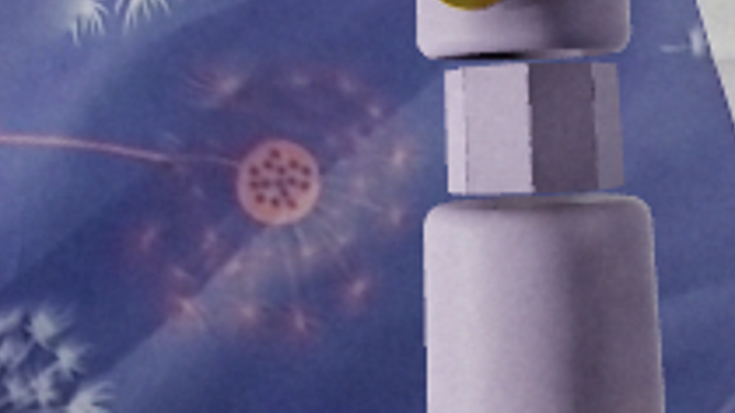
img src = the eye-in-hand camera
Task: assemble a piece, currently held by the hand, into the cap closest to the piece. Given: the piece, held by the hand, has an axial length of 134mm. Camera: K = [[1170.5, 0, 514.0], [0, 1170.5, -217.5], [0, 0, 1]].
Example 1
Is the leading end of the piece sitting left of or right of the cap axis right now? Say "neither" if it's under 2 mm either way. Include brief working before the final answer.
Leading end at [530, 68], cap at [525, 54]
Gap along the axis ≈ 1.4 mm
Pushed straight in, it lands at [530, 53]
Its miss has a component of 5.2 px right
Scale that way ≈ 10.02 px/mm
Offset = 5.2 / 10.02 = 0.5 mm
Answer: neither
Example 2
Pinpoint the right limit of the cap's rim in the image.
[616, 51]
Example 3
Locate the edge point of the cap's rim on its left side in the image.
[433, 58]
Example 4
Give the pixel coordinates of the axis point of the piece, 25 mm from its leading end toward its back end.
[542, 346]
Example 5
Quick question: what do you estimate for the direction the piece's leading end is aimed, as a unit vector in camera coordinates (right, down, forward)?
[-0.04, -0.96, 0.29]
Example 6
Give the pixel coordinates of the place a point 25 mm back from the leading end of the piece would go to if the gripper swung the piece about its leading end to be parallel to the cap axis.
[542, 345]
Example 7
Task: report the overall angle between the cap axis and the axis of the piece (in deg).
1°
